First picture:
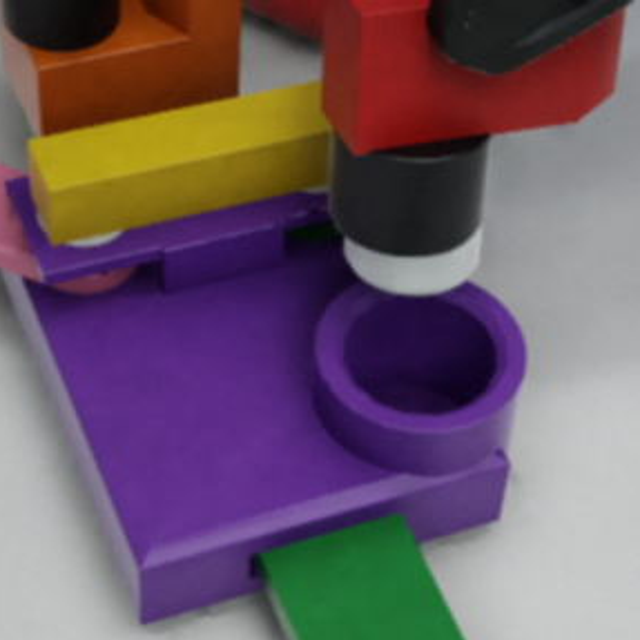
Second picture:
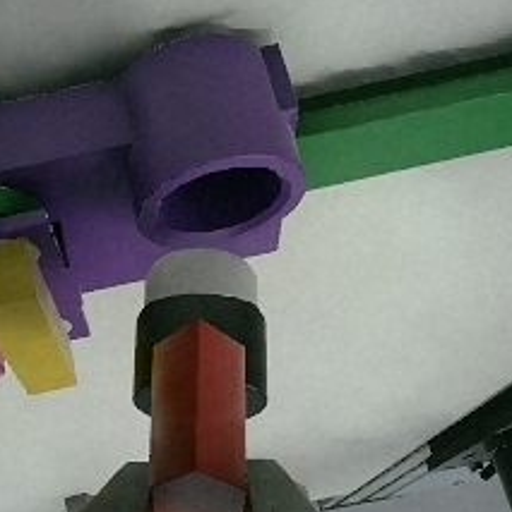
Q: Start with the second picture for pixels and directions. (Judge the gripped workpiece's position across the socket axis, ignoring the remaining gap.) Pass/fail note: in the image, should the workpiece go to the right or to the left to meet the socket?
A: To the right

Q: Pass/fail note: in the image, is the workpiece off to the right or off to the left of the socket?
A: Off to the left

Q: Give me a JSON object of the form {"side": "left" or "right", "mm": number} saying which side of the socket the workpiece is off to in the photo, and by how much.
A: {"side": "left", "mm": 7.0}

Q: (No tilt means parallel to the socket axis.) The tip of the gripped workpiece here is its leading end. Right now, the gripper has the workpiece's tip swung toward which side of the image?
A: Right

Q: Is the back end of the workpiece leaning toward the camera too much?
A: Yes

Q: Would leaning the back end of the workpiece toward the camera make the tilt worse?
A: Yes

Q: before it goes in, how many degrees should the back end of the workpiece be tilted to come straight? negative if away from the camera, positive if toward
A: -6°
